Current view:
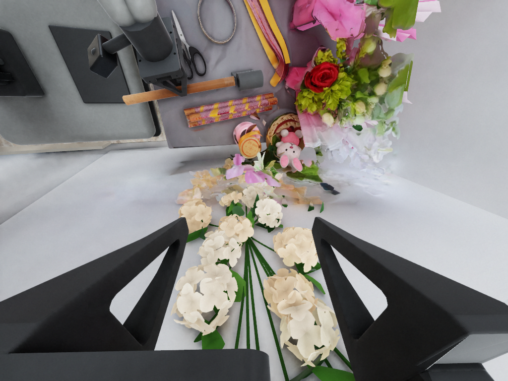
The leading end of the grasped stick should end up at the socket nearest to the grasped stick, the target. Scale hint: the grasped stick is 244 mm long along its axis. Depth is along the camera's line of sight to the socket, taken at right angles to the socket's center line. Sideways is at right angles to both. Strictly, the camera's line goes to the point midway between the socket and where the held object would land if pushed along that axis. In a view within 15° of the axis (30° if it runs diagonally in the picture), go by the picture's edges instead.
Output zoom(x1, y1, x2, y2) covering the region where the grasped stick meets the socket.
zoom(170, 20, 270, 120)
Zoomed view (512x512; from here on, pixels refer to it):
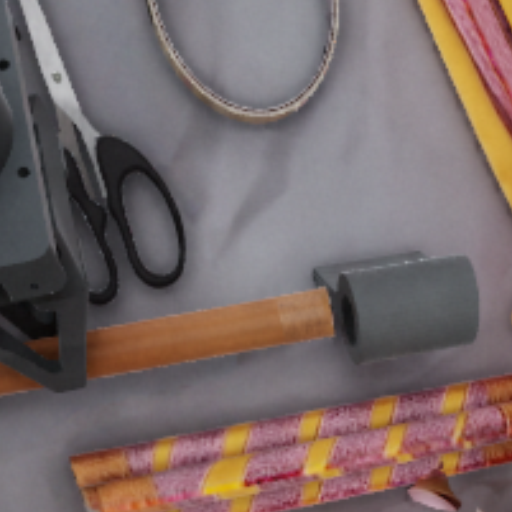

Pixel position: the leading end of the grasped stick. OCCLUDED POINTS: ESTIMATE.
(331, 311)

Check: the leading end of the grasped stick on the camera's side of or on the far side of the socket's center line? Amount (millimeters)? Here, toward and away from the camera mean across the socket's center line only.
Unclear from this view: somewhere between 9.0 mm to the camera's side and 12.0 mm to the far side. I'd look again from closer, or from another side.

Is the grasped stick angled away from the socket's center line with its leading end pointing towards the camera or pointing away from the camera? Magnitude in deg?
9 degrees towards

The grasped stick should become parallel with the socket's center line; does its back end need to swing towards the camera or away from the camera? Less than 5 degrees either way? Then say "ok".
towards

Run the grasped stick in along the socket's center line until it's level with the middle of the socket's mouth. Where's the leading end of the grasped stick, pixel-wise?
(349, 308)

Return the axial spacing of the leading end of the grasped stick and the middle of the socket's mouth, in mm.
8.7

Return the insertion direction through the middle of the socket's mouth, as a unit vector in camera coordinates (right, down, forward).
[0.94, -0.29, 0.18]

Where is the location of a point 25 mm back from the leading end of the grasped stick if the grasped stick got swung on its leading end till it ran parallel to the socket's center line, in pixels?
(276, 321)

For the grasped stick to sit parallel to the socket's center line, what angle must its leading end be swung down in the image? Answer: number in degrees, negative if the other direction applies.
0

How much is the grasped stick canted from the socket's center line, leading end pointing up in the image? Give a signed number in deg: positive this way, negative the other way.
0

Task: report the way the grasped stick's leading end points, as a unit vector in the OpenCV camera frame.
[0.98, -0.22, 0.05]

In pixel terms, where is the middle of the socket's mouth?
(348, 320)

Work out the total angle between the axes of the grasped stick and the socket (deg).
9
